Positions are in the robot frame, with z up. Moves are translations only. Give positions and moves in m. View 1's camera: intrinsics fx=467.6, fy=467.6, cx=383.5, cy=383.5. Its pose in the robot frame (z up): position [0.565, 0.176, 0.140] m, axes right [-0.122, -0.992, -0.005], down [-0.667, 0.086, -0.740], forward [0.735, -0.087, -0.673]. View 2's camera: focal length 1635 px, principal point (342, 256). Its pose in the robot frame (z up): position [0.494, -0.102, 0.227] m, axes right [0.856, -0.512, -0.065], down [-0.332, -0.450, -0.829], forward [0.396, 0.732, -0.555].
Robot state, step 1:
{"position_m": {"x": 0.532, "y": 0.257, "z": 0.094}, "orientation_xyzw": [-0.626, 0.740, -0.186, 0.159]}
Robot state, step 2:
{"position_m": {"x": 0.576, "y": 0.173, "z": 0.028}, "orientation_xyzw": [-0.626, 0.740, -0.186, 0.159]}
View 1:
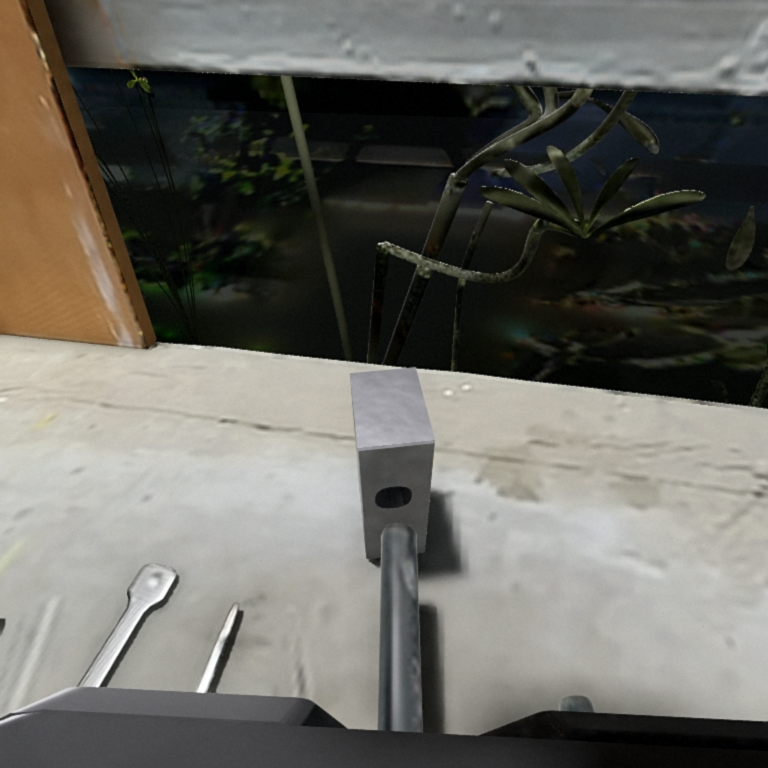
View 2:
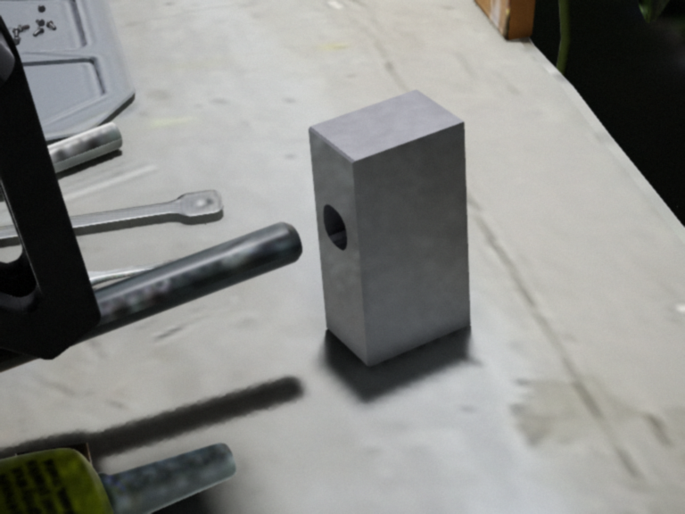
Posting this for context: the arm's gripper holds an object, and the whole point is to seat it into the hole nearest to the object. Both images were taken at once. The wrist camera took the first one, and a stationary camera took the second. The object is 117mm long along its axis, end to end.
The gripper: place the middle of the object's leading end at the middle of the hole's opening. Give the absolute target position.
{"x": 0.586, "y": 0.173, "z": 0.027}
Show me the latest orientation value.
[-0.626, 0.740, -0.186, 0.159]
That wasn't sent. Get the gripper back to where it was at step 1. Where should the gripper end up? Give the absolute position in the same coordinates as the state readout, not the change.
{"x": 0.532, "y": 0.257, "z": 0.094}
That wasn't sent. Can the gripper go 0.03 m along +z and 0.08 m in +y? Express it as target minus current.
{"x": 0.000, "y": 0.080, "z": 0.030}
